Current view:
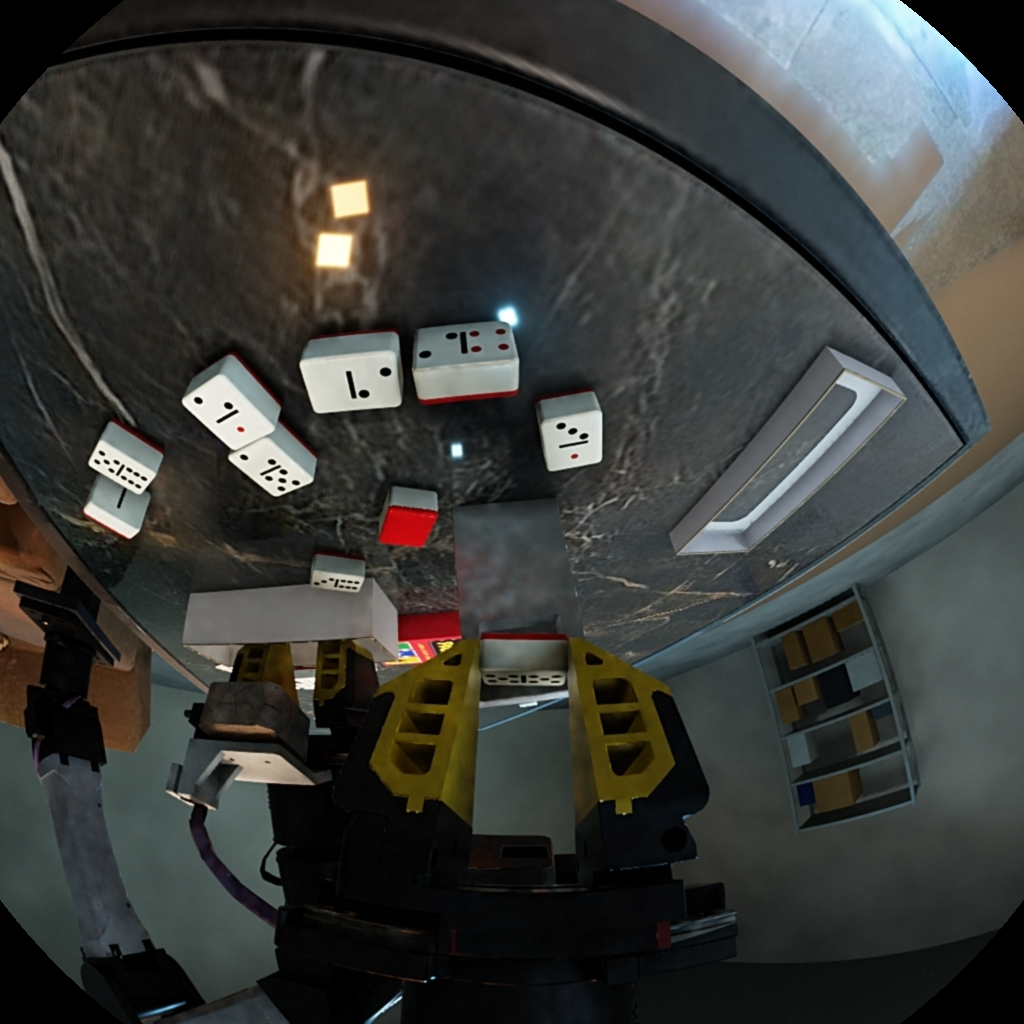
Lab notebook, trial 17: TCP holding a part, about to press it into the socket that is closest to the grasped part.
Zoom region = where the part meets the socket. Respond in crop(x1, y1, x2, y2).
crop(410, 540, 630, 760)
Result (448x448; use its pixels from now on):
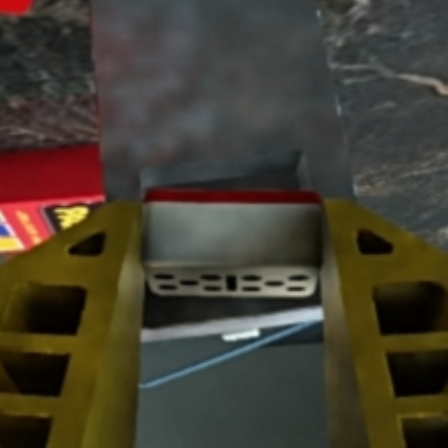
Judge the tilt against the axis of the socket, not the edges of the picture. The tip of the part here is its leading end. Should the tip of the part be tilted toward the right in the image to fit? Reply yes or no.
no
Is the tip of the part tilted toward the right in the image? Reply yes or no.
yes
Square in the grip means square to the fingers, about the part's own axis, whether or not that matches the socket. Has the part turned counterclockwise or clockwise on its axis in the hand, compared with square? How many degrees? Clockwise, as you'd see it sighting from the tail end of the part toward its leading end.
0.9 degrees clockwise
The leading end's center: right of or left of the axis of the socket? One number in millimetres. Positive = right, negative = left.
0
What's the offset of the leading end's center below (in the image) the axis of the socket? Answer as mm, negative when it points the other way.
15
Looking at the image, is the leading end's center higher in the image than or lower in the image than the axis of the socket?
Lower
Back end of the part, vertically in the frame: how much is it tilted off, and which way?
2.1°, up
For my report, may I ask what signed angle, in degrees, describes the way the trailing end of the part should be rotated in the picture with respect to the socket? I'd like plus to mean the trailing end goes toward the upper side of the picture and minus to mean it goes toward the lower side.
-2.1°
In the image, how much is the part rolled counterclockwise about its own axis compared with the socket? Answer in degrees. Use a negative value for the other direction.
-9.0
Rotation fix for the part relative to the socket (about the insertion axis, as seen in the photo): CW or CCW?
CCW
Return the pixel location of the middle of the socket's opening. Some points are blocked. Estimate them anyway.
x=228, y=201
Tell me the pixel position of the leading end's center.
x=233, y=262
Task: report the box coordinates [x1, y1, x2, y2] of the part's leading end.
[151, 226, 313, 297]
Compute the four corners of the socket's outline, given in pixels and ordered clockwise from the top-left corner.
x=138, y=168, x=304, y=149, x=320, y=233, x=148, y=254
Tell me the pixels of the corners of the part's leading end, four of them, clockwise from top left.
x=155, y=226, x=312, y=227, x=313, y=297, x=151, y=295
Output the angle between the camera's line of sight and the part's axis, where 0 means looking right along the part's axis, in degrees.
14.9
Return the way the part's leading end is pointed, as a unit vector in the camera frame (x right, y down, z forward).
[0.04, 0.58, 0.82]
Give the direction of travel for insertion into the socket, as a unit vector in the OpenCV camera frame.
[-0.03, 0.55, 0.84]
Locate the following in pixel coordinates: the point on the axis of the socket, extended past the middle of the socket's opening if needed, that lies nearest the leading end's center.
x=231, y=185
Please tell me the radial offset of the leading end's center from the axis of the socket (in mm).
15
